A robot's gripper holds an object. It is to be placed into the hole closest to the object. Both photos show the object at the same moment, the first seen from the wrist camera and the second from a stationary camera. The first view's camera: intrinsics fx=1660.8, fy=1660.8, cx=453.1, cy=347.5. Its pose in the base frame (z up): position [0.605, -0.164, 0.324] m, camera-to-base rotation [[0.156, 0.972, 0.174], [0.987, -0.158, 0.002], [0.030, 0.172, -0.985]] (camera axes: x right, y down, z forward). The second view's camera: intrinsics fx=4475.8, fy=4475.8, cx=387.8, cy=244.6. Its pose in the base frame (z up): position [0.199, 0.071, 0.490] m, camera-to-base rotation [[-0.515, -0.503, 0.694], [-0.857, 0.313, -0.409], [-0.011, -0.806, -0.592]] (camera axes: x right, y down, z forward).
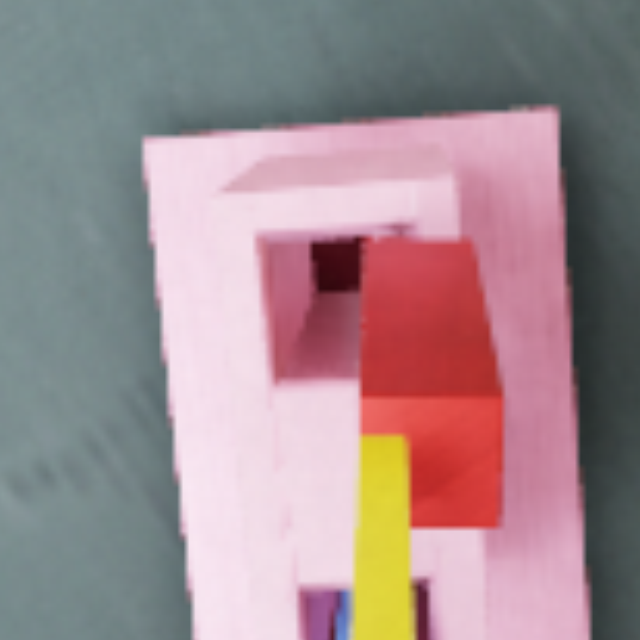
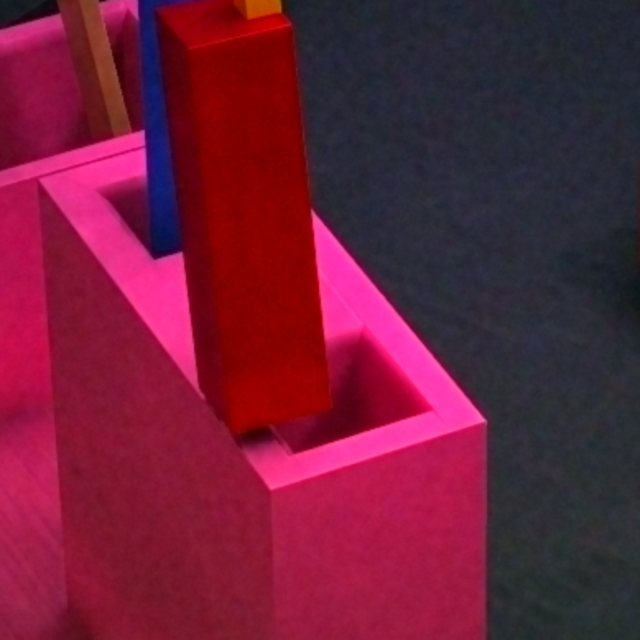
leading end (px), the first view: [418, 290]
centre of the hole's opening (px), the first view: [343, 307]
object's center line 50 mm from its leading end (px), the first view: [428, 427]
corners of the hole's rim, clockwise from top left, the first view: [257, 235], [415, 222], [428, 378], [272, 390]
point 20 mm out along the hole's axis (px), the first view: [338, 330]
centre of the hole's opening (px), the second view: [327, 388]
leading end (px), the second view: [265, 399]
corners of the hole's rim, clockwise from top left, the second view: [225, 367], [362, 325], [429, 408], [290, 453]
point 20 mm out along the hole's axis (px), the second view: [324, 276]
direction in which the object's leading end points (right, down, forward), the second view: [0.08, 0.88, 0.47]
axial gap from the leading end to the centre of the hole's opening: 3 mm
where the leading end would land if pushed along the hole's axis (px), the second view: [265, 416]
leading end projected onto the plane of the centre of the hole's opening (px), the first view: [418, 287]
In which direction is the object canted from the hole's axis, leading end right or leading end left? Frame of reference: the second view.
right
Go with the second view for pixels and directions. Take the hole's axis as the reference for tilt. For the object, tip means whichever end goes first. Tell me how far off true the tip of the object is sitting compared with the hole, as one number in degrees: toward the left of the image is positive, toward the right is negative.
-4°
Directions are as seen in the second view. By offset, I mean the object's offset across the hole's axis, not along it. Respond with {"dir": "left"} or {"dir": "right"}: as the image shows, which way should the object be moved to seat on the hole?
{"dir": "right"}
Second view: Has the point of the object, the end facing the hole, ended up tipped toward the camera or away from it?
Toward the camera
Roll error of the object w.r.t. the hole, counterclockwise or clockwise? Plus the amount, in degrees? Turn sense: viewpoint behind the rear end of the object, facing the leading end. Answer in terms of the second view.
clockwise, 5 deg
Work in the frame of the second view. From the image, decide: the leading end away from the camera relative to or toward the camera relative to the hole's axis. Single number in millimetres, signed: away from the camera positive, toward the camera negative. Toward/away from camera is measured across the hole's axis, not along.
-6
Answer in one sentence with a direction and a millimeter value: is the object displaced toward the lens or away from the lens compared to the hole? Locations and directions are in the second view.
It is displaced 6 mm toward the lens.
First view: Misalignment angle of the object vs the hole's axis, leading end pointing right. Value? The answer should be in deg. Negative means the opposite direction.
-1
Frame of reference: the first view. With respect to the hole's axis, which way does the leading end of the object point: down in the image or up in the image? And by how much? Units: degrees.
up, 9 deg
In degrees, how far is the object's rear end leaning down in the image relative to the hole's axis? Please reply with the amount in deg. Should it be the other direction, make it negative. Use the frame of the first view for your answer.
9
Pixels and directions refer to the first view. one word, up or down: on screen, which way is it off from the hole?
up
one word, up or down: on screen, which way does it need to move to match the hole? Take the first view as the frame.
down
